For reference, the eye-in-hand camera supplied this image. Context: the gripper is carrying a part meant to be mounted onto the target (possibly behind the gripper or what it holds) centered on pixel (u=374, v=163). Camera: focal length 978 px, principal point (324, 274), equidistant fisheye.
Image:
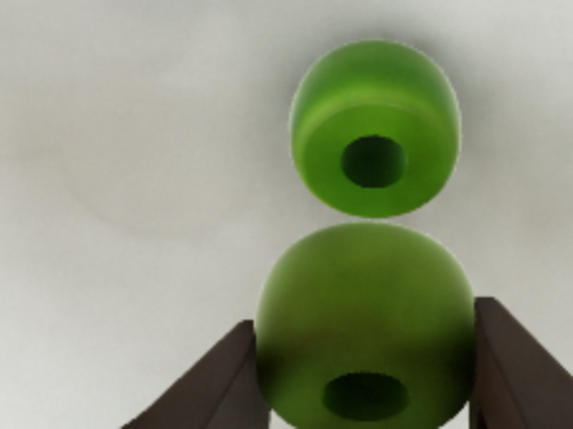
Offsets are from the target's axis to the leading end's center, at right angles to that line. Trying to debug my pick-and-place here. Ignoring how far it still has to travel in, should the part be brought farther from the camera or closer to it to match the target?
Farther

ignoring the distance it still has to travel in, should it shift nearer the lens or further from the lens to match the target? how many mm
further from the lens, 4.4 mm

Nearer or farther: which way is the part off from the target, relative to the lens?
Nearer

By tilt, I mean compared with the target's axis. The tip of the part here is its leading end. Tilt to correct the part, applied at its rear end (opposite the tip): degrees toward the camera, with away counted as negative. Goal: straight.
5°
